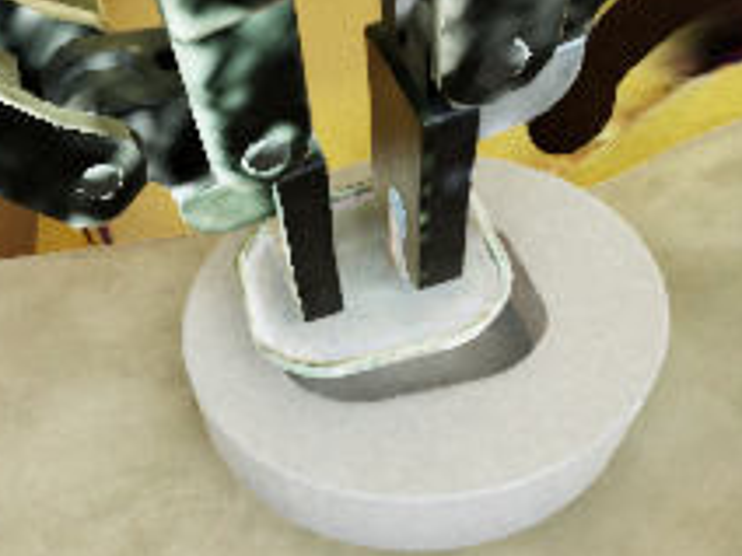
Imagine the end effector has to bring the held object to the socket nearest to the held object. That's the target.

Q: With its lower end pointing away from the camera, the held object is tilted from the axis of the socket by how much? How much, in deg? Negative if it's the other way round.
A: 5
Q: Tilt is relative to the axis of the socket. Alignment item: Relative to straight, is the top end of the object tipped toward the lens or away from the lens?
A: The top end is tipped 5° toward the lens.
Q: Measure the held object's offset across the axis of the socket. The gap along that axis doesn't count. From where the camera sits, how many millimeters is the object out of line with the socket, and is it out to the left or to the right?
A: 5 mm, to the left
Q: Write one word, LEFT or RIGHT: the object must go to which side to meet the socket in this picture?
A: RIGHT
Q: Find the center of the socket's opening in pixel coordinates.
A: [394, 303]
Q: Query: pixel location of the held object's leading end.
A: [362, 277]
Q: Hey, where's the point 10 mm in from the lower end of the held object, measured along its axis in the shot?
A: [359, 243]
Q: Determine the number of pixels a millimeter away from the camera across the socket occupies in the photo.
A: 4.4
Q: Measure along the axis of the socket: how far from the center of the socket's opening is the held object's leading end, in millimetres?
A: 9 mm
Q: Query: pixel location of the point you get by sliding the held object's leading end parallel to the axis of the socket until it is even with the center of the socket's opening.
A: [362, 308]
